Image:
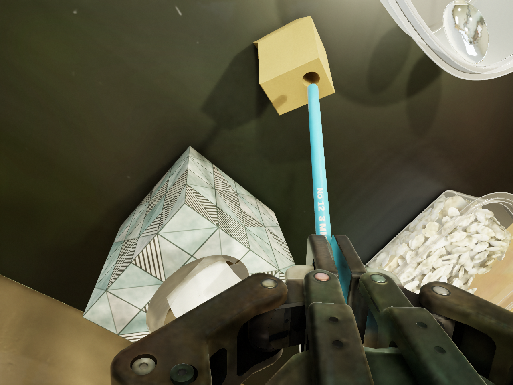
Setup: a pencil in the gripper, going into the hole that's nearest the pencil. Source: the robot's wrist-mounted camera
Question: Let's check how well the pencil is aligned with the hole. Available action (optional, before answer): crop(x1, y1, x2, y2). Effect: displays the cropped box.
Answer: crop(260, 30, 360, 130)
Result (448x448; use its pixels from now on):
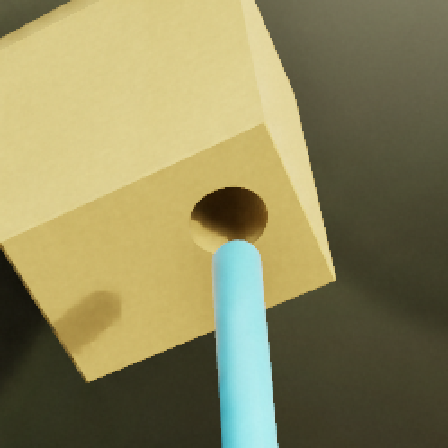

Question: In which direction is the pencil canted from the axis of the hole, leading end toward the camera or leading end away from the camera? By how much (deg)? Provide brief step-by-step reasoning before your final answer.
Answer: If it were straight, the pencil would be seen about 38° from end-on
It's seen about 37° from end-on
Its back end leans 38 - 37 = 1° toward the camera, so its leading end points away from the camera
So: 1° away

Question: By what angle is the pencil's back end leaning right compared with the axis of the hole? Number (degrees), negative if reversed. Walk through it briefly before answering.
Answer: Leading end at [235, 257]
30 mm back along its center line: [245, 393]
If it were straight, that would be at [258, 393]
The difference has a component of 12.7 px left
At about 7.4 px/mm, that's 12.7 / 7.4 = 1.7 mm
Its back end leans asin(1.7 / 30) = 3° that way, so its leading end points right
So: -3

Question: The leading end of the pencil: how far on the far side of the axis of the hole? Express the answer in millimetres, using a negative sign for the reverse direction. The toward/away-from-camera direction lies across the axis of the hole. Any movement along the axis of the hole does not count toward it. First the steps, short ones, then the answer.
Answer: Leading end at [235, 257], hole at [228, 221]
Gap along the axis ≈ 14.6 mm
Pushed straight in, it lands at [225, 198]
Its miss has a component of 22.7 px toward the camera
Scale that way ≈ 5.39 px/mm
Offset = 22.7 / 5.39 = 4.2 mm
So: -4.2

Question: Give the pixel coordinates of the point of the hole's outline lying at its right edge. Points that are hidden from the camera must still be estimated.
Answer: [267, 212]

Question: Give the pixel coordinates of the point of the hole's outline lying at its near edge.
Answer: [222, 187]

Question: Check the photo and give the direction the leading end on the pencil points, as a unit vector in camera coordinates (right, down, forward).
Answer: [0.05, -0.80, 0.60]
